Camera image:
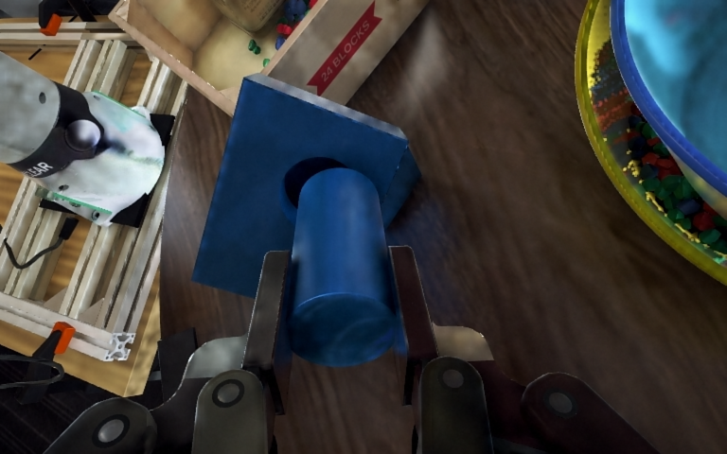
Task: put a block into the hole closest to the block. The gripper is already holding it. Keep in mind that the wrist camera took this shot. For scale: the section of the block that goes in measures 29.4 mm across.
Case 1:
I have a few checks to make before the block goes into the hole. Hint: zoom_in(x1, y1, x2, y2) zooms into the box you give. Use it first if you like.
zoom_in(200, 140, 460, 400)
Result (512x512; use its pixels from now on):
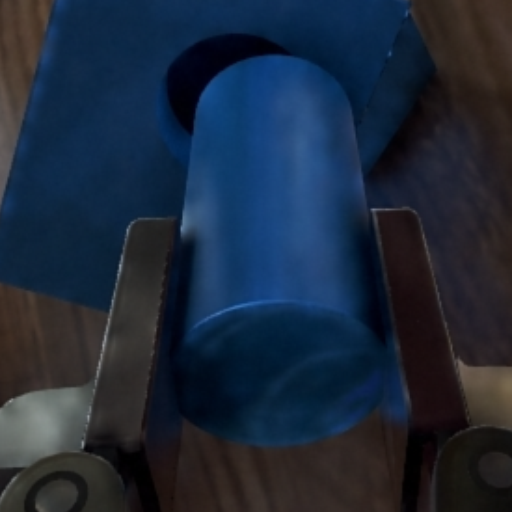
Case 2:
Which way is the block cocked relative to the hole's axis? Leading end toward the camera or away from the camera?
Toward
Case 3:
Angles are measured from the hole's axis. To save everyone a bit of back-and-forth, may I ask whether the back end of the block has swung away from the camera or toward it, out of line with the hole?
Away
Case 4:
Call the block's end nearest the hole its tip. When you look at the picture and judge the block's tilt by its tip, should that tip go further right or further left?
The tip should go further right.
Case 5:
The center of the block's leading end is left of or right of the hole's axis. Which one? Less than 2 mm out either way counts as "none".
Right
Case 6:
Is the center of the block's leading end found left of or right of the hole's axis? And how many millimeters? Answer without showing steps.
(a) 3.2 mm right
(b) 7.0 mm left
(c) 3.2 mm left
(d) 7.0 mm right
d
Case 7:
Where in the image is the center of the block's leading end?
(274, 122)
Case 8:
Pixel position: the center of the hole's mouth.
(237, 112)
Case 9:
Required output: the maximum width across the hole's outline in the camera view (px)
162
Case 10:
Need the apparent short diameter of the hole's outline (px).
151
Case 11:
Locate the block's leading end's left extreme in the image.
(195, 118)
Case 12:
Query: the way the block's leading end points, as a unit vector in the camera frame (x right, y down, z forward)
[-0.06, -0.61, 0.79]
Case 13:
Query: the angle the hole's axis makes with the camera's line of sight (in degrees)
20
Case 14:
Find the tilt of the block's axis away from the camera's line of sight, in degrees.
34
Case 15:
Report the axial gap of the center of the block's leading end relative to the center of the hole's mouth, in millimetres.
4.1
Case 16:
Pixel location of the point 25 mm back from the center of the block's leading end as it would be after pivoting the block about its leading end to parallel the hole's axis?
(274, 176)
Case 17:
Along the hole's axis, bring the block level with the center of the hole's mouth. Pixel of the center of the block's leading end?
(274, 115)
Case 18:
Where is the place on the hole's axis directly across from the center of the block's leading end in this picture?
(236, 120)
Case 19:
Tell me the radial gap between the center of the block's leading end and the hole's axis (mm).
7.0
